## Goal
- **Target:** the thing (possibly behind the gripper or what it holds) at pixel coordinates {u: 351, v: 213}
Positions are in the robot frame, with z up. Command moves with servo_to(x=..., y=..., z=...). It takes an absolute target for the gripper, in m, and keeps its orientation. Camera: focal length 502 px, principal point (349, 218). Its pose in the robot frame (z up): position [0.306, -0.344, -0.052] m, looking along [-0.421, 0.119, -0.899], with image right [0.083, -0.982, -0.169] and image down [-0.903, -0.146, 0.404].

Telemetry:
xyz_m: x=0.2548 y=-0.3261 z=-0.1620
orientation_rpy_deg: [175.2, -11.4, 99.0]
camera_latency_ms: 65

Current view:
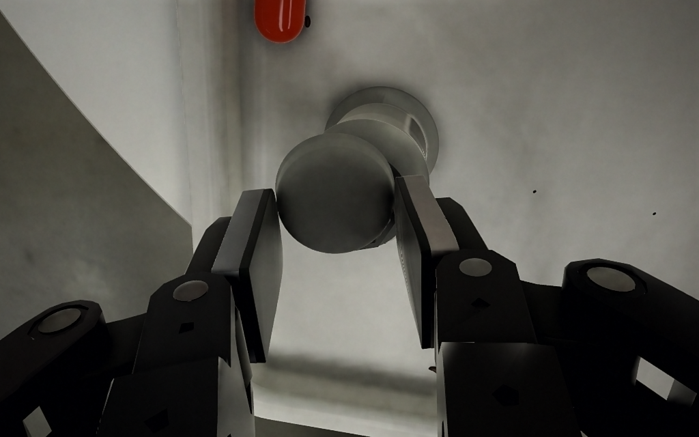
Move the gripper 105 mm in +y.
servo_to(x=0.2548, y=-0.2211, z=-0.1620)
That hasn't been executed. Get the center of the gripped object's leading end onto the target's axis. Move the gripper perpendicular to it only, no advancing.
servo_to(x=0.2465, y=-0.3301, z=-0.1620)
